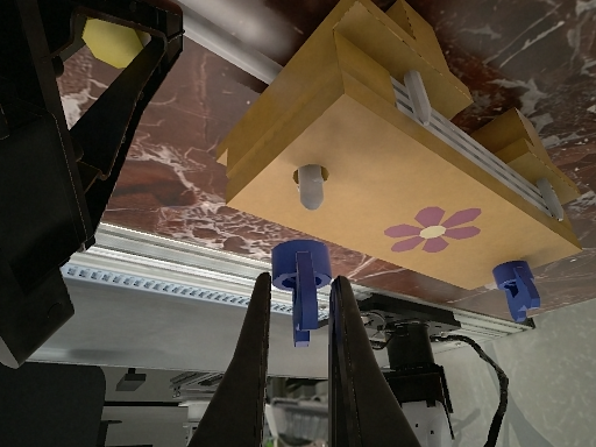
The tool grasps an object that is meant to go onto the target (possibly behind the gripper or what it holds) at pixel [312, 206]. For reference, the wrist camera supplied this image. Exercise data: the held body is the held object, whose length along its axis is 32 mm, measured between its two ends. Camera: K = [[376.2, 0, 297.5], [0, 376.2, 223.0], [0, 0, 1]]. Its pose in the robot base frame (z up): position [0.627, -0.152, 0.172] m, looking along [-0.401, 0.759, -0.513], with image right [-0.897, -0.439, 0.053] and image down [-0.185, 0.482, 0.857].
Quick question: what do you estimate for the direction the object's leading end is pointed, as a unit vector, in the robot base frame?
[0.02, -0.05, -1.00]

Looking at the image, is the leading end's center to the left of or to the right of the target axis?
Left

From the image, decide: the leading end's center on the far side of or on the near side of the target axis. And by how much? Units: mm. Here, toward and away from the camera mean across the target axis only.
Far side, 4 mm

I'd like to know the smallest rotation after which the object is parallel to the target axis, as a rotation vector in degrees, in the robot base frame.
[3, 1, 0]

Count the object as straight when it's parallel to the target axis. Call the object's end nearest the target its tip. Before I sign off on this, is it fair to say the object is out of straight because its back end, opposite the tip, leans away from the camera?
Yes

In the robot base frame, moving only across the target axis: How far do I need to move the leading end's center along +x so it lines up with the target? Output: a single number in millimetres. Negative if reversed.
-3

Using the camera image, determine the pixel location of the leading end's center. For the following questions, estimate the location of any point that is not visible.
(299, 250)

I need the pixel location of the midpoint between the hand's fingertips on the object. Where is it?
(301, 281)

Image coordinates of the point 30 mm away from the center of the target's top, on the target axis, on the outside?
(319, 280)

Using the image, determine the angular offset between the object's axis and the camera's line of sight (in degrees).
66.6 degrees

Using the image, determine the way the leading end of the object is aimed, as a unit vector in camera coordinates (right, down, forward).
[-0.05, -0.89, 0.46]

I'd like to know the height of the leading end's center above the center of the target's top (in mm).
16 mm

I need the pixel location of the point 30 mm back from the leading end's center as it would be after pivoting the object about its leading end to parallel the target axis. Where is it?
(305, 332)

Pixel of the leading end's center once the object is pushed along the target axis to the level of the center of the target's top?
(297, 213)
